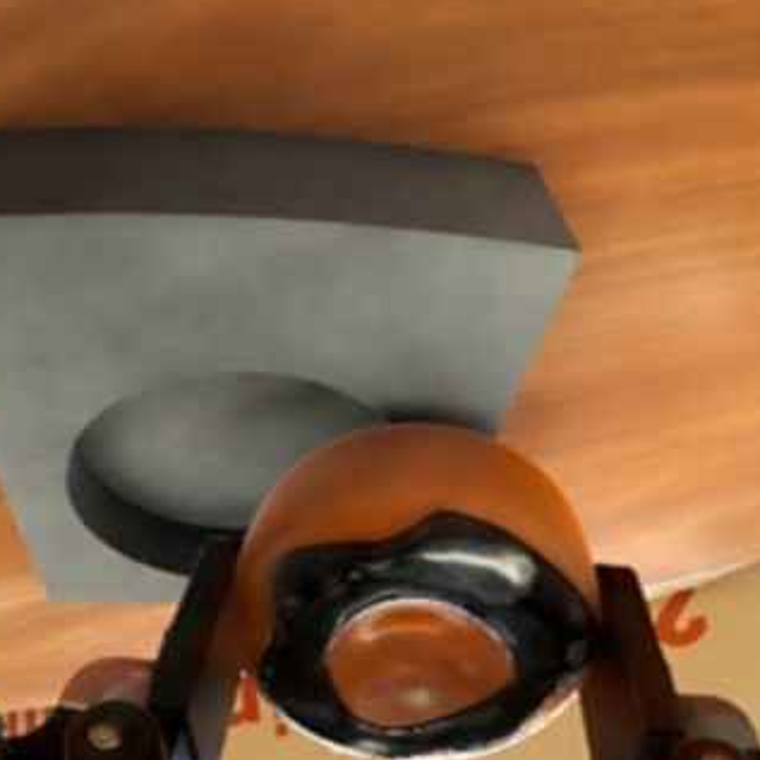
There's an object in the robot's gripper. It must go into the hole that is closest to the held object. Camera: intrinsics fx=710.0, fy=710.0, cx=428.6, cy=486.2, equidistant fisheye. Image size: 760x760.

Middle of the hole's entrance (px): (240, 496)
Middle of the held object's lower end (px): (417, 564)
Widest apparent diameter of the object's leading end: 322 px
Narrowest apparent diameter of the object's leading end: 255 px
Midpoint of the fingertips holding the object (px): (416, 579)
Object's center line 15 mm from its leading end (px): (415, 621)
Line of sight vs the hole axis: 55°
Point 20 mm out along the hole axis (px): (242, 593)
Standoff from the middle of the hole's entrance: 15.6 mm
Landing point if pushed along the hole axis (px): (404, 493)
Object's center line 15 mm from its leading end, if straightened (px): (430, 641)
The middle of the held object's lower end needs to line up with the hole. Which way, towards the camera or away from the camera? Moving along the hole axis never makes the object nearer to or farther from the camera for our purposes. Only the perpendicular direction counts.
Towards
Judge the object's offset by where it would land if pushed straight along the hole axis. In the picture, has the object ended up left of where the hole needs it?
No
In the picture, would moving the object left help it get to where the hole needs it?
Yes
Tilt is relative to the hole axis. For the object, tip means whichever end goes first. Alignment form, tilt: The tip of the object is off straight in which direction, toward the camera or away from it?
The tip is off straight by 23° away from the camera.
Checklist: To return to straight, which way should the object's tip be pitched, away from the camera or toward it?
The tip should be pitched 23° toward the camera.
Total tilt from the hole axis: 25°
